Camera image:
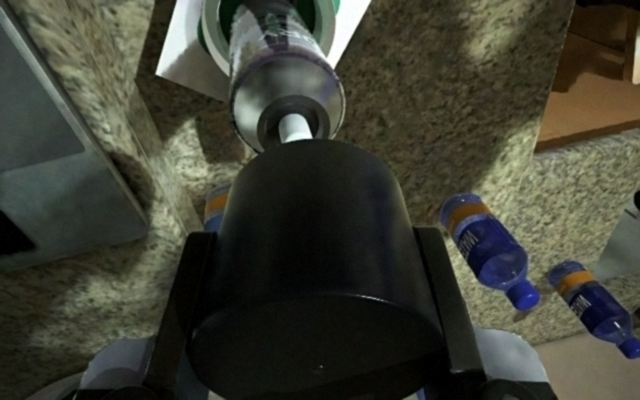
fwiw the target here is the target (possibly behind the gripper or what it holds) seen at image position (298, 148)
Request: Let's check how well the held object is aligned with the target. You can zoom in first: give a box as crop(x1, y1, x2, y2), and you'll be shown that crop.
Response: crop(180, 100, 470, 390)
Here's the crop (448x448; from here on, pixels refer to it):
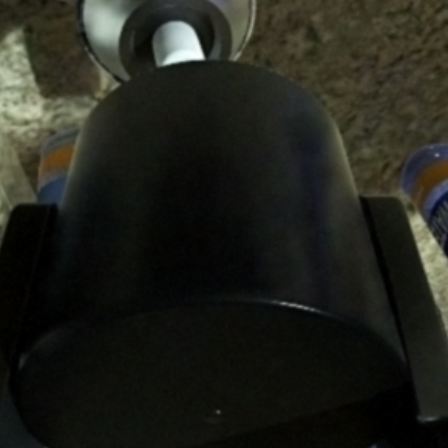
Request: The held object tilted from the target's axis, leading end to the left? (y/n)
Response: No
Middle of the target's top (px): (183, 74)
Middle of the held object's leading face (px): (209, 174)
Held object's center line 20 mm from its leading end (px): (210, 255)
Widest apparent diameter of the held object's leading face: 269 px
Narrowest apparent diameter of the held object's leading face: 200 px
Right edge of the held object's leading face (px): (343, 153)
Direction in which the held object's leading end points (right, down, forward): [-0.02, -0.65, 0.76]
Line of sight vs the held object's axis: 43°
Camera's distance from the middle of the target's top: 14.1 cm
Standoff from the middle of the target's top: 0.0378 m
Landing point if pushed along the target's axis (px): (183, 74)
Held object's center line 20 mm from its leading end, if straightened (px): (230, 251)
